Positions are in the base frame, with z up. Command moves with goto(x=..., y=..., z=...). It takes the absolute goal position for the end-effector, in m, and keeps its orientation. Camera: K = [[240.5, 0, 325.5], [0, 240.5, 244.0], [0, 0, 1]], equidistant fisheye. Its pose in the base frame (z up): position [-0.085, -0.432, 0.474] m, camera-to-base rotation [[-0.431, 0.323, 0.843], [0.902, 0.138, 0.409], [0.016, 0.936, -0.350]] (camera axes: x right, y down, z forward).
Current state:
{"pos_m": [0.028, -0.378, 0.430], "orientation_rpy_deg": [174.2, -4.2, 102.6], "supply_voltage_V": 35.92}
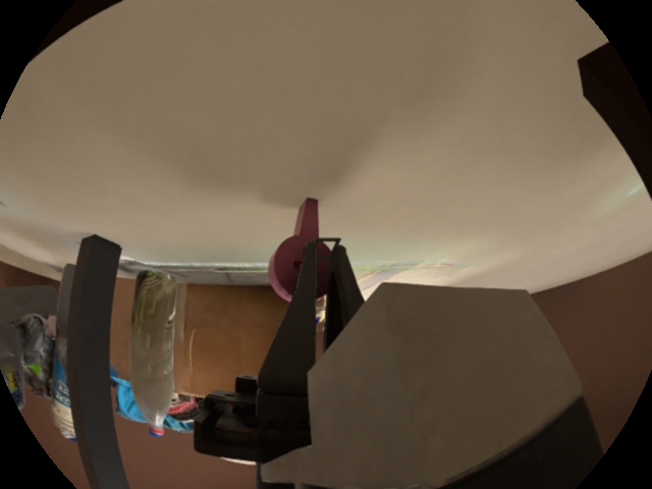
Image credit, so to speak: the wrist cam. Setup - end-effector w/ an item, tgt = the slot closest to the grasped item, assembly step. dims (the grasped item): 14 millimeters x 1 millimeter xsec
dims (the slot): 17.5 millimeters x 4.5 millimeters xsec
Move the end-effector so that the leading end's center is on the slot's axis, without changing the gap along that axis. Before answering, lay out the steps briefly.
Now at [0.028, -0.378, 0.430]
Move by [0.000, -0.004, 0.003]
x: 0.028 + 0.000 = 0.028
y: -0.378 - 0.004 = -0.382
z: 0.430 + 0.003 = 0.433
Final answer: goto(x=0.028, y=-0.382, z=0.433)

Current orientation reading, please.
[174.2, -4.2, 102.6]
